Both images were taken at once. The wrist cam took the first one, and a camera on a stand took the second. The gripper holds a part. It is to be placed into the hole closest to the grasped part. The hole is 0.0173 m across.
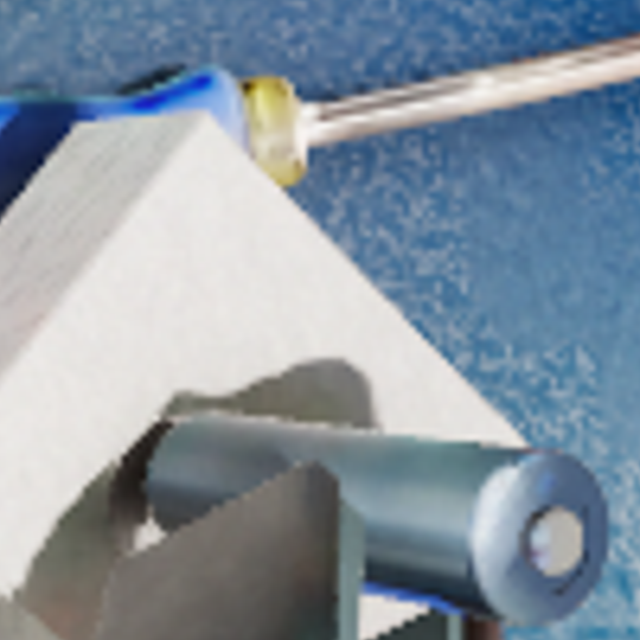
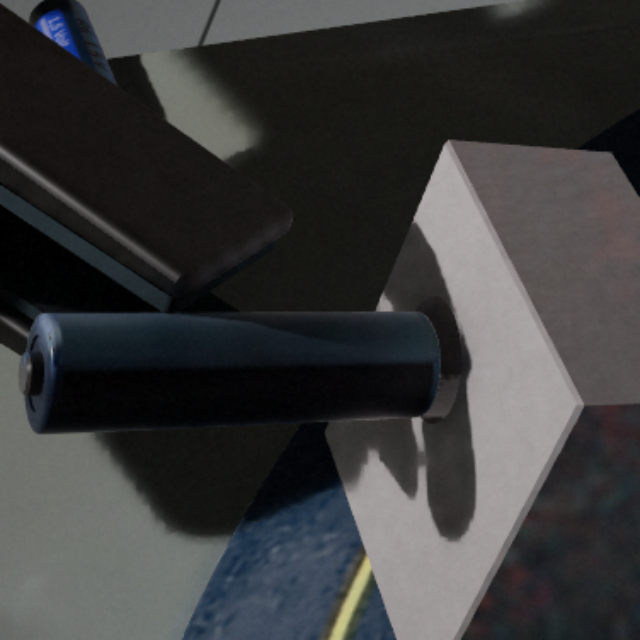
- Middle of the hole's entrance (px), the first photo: (186, 502)
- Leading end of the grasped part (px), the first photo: (205, 483)
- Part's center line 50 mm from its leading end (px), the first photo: (557, 540)
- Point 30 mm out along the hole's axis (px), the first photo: (370, 538)
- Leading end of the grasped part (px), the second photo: (420, 364)
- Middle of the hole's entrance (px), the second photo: (432, 359)
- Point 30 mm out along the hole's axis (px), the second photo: (215, 362)
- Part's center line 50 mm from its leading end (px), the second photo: (26, 373)
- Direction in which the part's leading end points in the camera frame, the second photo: [0.82, 0.06, 0.56]
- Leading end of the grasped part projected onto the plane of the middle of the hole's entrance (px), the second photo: (439, 363)
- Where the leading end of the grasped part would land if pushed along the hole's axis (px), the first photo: (190, 480)

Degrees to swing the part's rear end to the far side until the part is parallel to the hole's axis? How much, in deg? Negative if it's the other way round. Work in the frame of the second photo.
0

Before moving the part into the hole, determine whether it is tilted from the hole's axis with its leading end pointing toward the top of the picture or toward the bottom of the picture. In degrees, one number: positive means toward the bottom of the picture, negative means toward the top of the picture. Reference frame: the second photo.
-1

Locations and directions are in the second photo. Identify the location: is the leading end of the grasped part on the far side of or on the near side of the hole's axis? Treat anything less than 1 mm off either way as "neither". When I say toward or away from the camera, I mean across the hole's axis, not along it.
Near side

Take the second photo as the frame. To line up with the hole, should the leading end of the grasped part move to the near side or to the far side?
Far side
